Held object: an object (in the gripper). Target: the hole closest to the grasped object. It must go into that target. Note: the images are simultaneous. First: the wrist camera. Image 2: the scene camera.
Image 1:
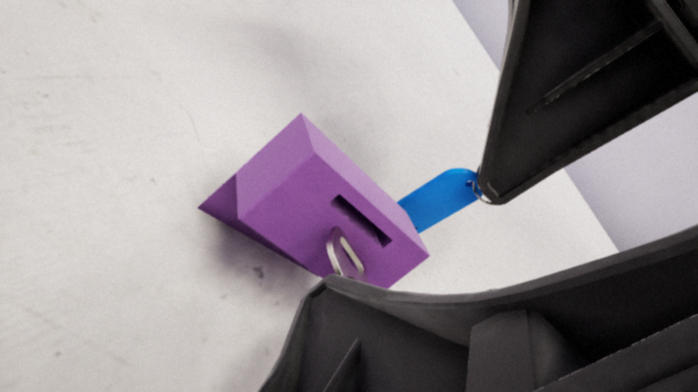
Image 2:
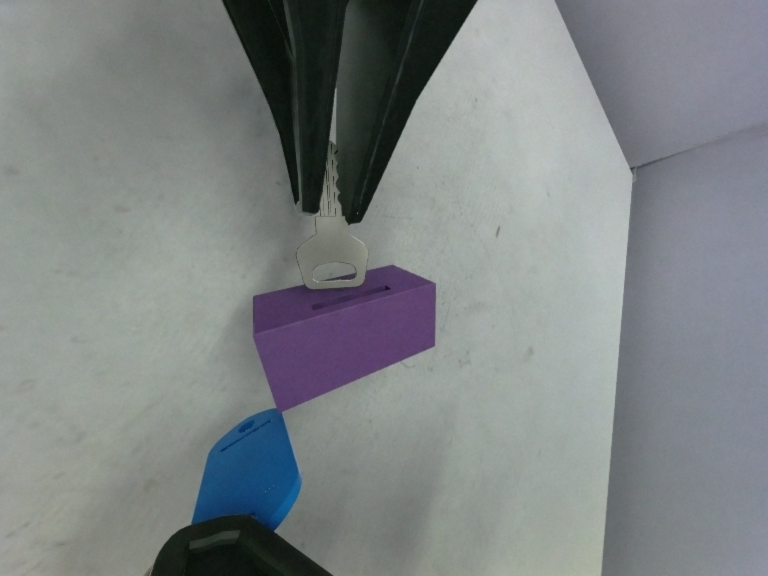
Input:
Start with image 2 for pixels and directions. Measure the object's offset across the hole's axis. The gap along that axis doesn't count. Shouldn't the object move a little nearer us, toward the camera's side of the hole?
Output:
Yes
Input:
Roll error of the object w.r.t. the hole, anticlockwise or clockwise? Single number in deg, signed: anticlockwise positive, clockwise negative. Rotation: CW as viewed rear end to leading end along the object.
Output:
-12
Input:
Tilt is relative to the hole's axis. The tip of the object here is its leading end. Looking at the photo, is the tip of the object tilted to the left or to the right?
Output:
To the left.
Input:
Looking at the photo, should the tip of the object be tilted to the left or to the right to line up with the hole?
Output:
To the right.
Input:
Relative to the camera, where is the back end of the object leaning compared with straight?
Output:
Away from the camera
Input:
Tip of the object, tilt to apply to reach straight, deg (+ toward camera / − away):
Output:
-12°
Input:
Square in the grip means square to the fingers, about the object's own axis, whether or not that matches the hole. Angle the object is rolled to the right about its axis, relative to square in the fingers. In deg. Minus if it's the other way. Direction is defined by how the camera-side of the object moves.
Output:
-15
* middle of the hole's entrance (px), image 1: [362, 222]
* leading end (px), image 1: [350, 246]
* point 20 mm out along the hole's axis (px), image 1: [378, 262]
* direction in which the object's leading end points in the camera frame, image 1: [0.02, -0.56, 0.83]
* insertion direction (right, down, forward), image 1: [-0.21, -0.53, 0.82]
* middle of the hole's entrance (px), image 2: [352, 296]
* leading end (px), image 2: [335, 288]
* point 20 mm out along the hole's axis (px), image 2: [345, 238]
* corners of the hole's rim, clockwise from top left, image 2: [310, 305], [385, 285], [391, 289], [313, 310]
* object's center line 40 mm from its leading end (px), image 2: [328, 172]
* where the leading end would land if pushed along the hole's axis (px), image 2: [336, 291]
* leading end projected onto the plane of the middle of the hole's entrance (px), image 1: [349, 243]
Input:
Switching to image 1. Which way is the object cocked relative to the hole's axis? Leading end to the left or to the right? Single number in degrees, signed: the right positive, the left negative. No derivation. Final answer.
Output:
13
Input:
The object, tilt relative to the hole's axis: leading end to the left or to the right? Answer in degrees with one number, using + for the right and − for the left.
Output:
13
